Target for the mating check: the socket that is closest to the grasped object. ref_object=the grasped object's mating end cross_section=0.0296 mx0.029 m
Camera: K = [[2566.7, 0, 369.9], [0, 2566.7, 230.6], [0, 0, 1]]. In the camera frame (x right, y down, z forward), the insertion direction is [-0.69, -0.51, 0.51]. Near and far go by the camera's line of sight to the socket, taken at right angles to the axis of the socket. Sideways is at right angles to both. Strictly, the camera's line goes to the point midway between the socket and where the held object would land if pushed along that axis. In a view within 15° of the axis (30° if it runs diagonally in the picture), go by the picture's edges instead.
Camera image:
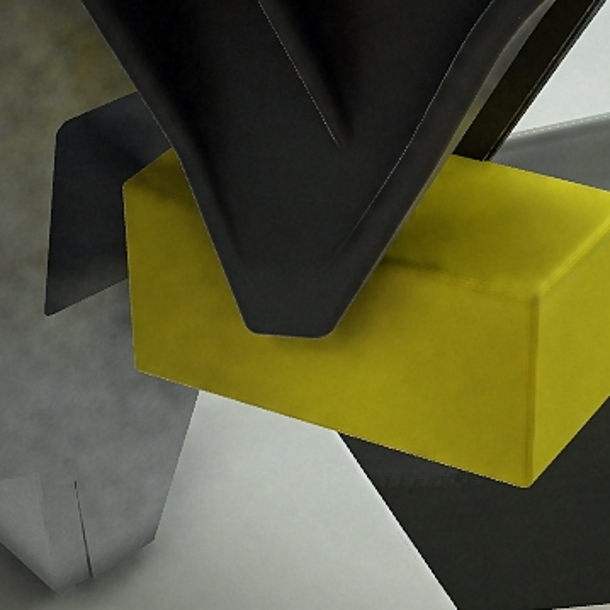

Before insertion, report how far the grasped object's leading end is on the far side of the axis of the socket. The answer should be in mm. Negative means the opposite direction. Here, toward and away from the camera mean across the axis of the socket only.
3.6
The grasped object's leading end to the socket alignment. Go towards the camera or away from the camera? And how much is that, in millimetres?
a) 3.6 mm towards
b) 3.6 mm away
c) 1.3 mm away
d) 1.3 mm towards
a
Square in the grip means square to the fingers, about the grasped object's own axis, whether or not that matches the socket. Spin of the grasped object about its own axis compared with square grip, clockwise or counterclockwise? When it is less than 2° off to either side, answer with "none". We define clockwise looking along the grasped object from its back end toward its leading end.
none
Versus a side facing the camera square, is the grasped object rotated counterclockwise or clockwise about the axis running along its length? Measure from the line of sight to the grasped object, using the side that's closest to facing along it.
counterclockwise
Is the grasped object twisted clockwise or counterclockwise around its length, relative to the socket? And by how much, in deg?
clockwise, 2°
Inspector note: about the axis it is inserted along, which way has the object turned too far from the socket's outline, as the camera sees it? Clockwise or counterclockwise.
clockwise
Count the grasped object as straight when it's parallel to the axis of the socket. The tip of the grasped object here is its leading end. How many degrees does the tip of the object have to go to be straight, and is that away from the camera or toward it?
3°, away from the camera
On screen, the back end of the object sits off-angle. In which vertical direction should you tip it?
Down
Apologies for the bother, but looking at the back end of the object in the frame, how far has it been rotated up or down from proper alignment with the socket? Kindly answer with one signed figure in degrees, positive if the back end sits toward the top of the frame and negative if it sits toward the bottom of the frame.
+20°
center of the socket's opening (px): (146, 181)
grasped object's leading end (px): (184, 232)
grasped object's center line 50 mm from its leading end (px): (514, 320)
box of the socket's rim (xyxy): [43, 44, 248, 318]
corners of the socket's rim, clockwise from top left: (56, 124), (248, 44), (225, 232), (43, 318)
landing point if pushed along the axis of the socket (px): (147, 203)
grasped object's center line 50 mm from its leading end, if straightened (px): (444, 434)
